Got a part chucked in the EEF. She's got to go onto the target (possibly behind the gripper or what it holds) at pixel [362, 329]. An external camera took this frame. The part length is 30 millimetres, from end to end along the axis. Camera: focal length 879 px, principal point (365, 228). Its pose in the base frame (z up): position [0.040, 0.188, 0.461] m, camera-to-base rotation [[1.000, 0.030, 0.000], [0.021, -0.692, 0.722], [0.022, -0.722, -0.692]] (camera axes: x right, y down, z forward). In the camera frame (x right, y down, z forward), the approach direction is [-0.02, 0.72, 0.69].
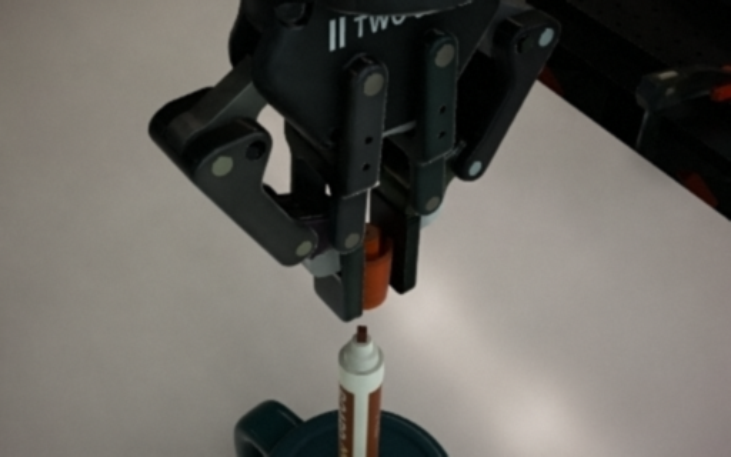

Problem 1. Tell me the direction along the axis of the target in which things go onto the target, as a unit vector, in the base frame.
[0.00, 0.00, -1.00]
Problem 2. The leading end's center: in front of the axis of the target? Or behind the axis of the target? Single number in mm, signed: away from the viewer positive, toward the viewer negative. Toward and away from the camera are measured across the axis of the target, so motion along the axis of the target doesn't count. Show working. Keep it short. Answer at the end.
Leading end at (362, 291), target at (362, 329)
Gap along the axis ≈ 15.4 mm
Pushed straight on, it lands at (361, 319)
Its miss has a component of 9.7 px away from the viewer
Scale that way ≈ 2.06 px/mm
Offset = 9.7 / 2.06 = 4.7 mm
So: 4.7
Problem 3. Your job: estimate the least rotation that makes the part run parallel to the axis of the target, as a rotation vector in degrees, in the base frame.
[0, -1, 0]
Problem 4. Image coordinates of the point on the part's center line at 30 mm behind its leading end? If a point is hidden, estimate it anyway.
(365, 232)
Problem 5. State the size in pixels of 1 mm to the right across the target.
2.7
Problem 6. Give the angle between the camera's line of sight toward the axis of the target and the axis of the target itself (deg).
40 degrees
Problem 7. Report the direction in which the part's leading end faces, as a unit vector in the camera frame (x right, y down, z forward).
[-0.03, 0.72, 0.69]
